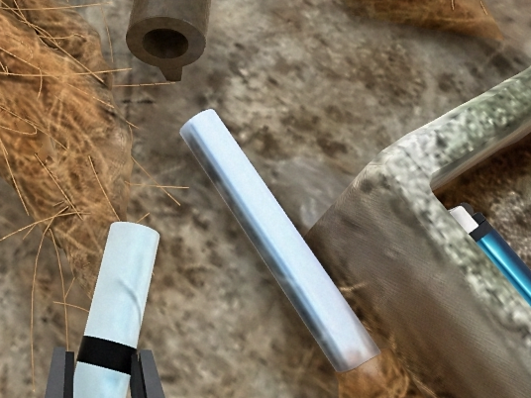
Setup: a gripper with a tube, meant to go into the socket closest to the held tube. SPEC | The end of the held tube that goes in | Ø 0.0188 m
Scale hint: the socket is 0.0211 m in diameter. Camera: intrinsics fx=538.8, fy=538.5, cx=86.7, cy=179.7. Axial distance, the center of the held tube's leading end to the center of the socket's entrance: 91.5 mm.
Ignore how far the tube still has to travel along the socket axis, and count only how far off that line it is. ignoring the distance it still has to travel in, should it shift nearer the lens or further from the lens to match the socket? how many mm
further from the lens, 3.9 mm
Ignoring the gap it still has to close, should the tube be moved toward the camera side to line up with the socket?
No
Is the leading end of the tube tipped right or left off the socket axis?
Right
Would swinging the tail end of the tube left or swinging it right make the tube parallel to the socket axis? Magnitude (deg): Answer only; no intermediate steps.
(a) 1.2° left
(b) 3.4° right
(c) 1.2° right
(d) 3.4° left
b
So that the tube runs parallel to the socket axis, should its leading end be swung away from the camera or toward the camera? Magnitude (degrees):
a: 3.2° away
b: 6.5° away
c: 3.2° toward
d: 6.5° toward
a
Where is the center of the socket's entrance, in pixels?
(165, 44)
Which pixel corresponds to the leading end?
(135, 230)
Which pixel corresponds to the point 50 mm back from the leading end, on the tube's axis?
(104, 365)
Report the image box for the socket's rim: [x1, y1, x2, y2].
[141, 28, 188, 58]
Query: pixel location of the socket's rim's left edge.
(141, 40)
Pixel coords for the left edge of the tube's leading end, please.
(110, 224)
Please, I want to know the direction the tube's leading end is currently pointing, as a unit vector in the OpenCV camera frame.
[0.24, -0.91, 0.34]
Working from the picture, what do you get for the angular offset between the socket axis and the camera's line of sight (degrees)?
51.3°
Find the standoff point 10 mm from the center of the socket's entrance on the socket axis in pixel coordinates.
(162, 61)
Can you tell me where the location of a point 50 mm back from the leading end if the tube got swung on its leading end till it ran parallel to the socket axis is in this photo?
(113, 367)
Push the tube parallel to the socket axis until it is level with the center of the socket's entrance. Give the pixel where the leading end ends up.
(166, 38)
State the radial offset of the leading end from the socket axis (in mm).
3.9 mm
